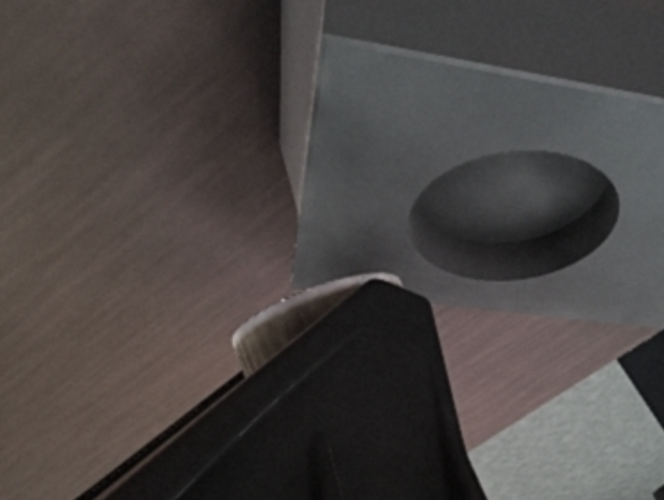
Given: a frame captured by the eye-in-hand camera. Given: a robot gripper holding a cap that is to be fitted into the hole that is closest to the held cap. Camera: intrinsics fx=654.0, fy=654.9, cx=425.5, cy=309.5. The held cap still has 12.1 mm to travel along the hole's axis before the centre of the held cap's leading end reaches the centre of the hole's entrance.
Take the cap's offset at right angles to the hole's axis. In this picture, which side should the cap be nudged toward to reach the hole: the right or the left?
It should be nudged toward the right.

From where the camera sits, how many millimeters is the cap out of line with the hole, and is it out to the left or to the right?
33.7 mm, to the left

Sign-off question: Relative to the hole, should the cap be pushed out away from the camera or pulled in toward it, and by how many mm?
In toward the camera, 7.9 mm

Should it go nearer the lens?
Yes

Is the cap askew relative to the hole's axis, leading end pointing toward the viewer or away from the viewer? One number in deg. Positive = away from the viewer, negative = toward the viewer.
-18

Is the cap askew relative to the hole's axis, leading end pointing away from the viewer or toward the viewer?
Toward

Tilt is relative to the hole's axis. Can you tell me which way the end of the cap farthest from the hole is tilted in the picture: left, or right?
Right

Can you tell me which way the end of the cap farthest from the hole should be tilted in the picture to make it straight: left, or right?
Left
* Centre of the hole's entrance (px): [512, 224]
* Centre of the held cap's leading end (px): [318, 311]
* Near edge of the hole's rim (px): [526, 150]
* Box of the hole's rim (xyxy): [407, 150, 619, 281]
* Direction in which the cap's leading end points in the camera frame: [-0.38, -0.90, 0.20]
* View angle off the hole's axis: 53°
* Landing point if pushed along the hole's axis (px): [322, 254]
